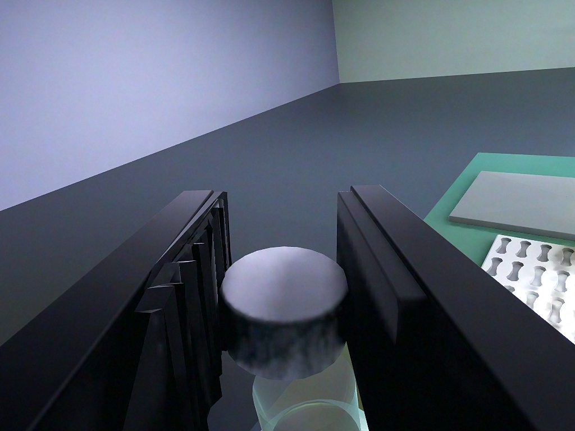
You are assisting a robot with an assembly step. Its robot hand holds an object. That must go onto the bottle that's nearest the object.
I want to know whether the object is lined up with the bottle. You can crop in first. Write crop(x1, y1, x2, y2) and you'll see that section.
crop(180, 221, 390, 431)
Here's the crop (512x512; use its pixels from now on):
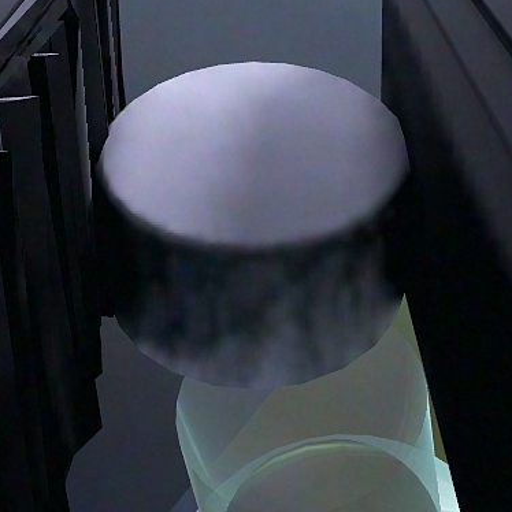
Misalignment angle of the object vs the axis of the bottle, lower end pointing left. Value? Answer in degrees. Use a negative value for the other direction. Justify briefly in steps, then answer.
Lower end at (256, 273)
10 mm back along its center line: (254, 179)
If it were straight, that would be at (237, 179)
The difference has a component of 17.3 px right
At about 12.52 px/mm, that's 17.3 / 12.52 = 1.4 mm
Its upper end leans asin(1.4 / 10) = 8° that way, so its lower end points left
Final answer: 8
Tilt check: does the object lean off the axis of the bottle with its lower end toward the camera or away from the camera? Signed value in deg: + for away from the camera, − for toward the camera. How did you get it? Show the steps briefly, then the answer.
If it were straight, the object would be seen about 47° from end-on
It's seen about 46° from end-on
Its upper end leans 47 - 46 = 1° toward the camera, so its lower end points away from the camera
Final answer: 1
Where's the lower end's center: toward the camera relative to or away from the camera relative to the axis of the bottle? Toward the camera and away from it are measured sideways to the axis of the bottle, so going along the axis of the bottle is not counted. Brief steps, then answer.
Lower end at (256, 273), bottle at (299, 393)
Gap along the axis ≈ 11.4 mm
Pushed straight on, it lands at (276, 368)
Its miss has a component of 29.6 px away from the camera
Scale that way ≈ 9.25 px/mm
Offset = 29.6 / 9.25 = 3.2 mm
Final answer: away
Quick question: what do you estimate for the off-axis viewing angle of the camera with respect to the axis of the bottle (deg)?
40
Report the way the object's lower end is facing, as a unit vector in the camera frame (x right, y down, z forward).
[0.01, 0.90, 0.44]
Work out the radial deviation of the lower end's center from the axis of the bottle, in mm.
3.6
